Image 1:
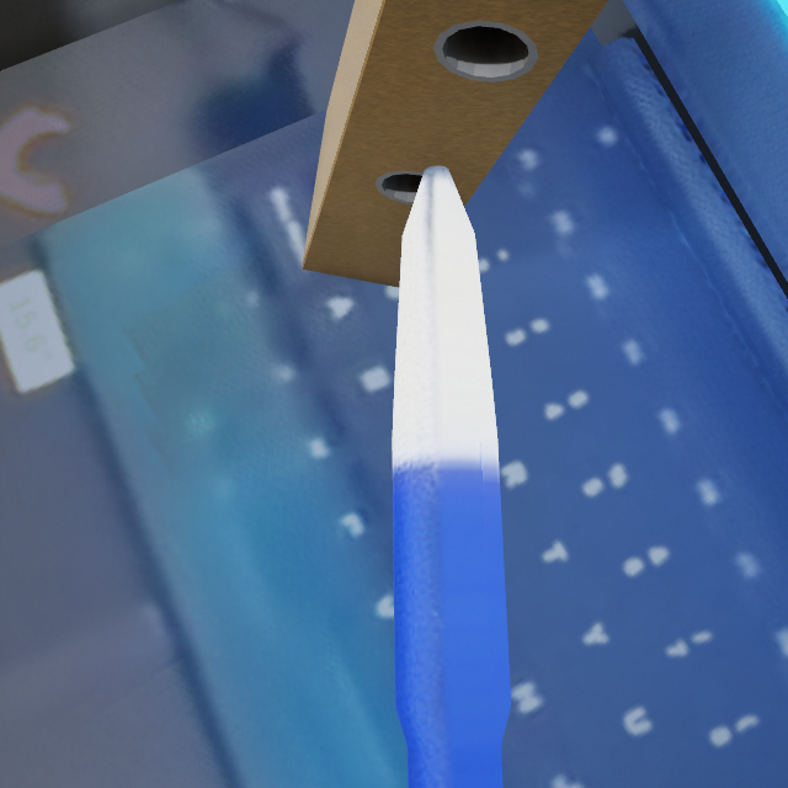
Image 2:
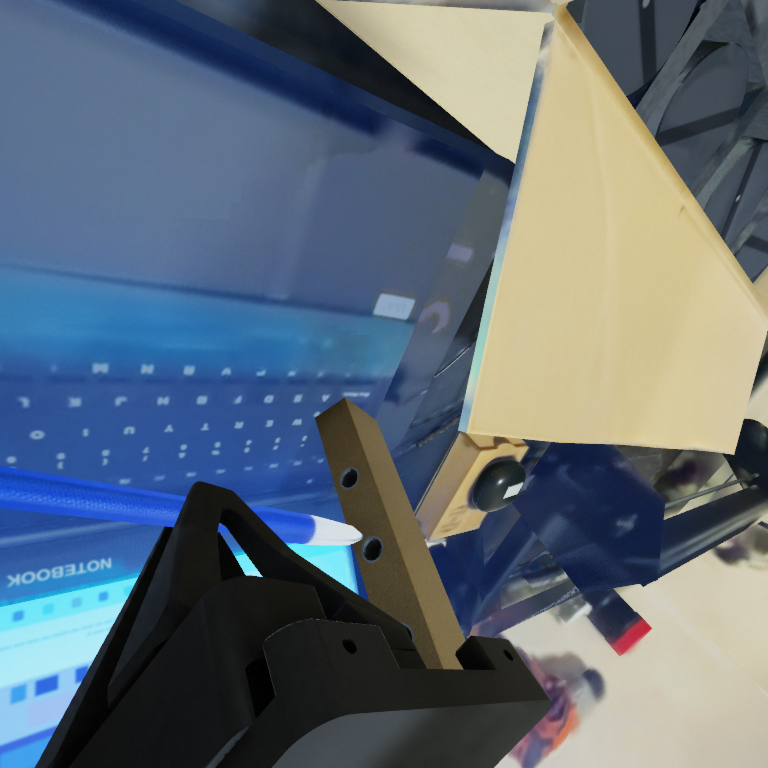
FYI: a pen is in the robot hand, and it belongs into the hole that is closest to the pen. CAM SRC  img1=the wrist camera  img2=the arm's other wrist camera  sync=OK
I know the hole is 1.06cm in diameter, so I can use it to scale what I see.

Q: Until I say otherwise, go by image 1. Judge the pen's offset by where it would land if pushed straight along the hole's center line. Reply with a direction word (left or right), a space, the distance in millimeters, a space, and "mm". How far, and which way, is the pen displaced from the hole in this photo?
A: left 4 mm

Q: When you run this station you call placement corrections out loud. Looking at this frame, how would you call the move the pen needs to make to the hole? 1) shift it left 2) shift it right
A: 2

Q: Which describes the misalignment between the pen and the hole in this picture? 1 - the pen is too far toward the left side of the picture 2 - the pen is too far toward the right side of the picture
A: 1

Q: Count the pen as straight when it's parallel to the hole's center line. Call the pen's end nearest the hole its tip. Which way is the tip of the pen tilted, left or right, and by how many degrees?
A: Left, 8 degrees

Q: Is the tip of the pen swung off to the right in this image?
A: No.
